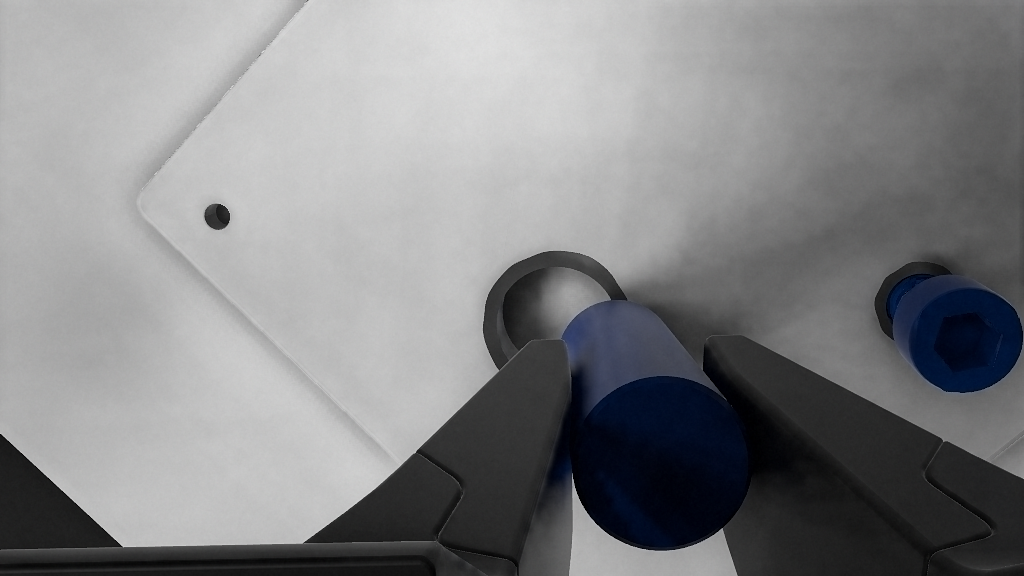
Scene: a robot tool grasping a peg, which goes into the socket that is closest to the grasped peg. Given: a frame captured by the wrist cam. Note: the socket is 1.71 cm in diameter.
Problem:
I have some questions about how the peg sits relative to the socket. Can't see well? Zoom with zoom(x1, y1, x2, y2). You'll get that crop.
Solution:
zoom(330, 136, 770, 576)
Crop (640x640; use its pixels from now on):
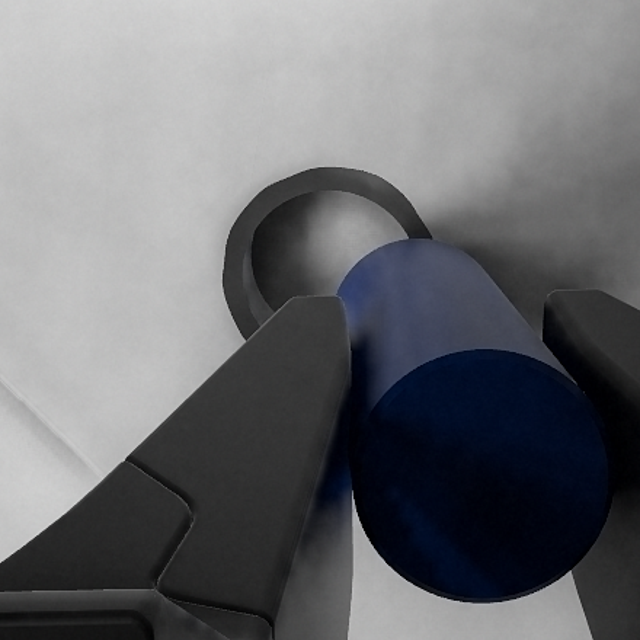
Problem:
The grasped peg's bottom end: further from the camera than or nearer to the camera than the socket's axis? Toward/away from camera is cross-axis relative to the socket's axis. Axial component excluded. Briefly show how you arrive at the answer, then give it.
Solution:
Leading end at (416, 321), socket at (329, 276)
Gap along the axis ≈ 2.8 mm
Pushed straight in, it lands at (416, 313)
Its miss has a component of 25.2 px further from the camera
Scale that way ≈ 9.95 px/mm
Offset = 25.2 / 9.95 = 2.5 mm
Final answer: further
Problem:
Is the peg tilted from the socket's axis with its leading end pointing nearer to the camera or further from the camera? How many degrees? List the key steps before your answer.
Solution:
Leading end at (416, 321)
30 mm back along its center line: (450, 401)
If it were straight, that would be at (414, 436)
The difference has a component of 38.5 px nearer to the camera
At about 12.68 px/mm, that's 38.5 / 12.68 = 3.0 mm
Its back end leans asin(3.0 / 30) = 6° that way, so its leading end points further from the camera
Final answer: 6° further
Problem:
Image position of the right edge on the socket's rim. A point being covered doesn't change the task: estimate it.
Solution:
(418, 288)
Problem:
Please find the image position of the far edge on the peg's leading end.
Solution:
(405, 404)
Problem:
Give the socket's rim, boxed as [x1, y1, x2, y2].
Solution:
[243, 190, 417, 360]
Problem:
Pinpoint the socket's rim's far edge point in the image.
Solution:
(319, 361)
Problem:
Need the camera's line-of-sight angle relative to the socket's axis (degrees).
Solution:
15
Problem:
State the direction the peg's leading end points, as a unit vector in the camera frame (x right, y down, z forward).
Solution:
[0.02, -0.13, 0.99]
